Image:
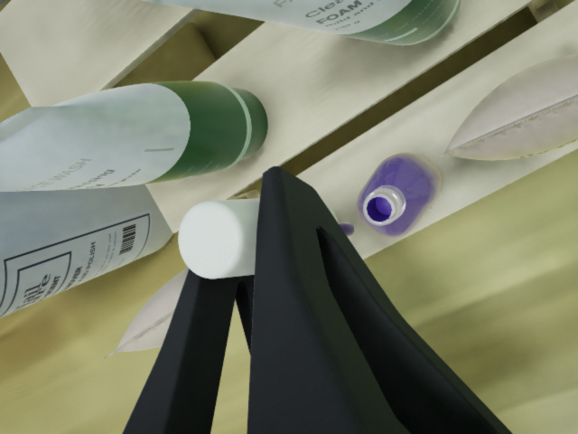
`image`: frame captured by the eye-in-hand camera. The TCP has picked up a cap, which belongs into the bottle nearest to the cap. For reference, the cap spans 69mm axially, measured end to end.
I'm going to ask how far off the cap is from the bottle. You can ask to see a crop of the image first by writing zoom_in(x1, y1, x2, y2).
zoom_in(330, 150, 430, 250)
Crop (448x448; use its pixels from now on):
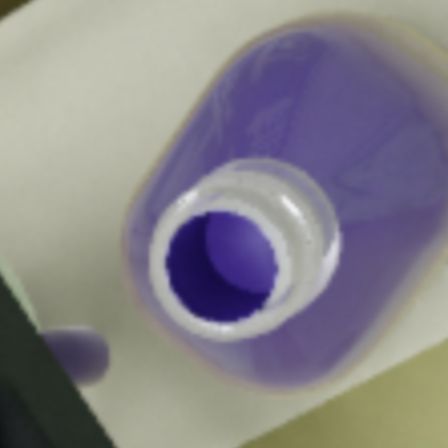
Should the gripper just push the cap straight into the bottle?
No. Tilt the cap's rear end 5 degrees right and 10 degrees down in the image, pivoting on its leading end. Shift the cap 3.4 mm left and 3.4 mm down in the image. Then push it straight in.
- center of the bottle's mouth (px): [220, 267]
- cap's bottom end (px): [89, 357]
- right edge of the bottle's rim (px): [276, 271]
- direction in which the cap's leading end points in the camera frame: [0.46, -0.01, 0.89]
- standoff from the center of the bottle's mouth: 46.5 mm
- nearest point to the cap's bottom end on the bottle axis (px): [37, 404]
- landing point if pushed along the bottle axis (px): [264, 228]
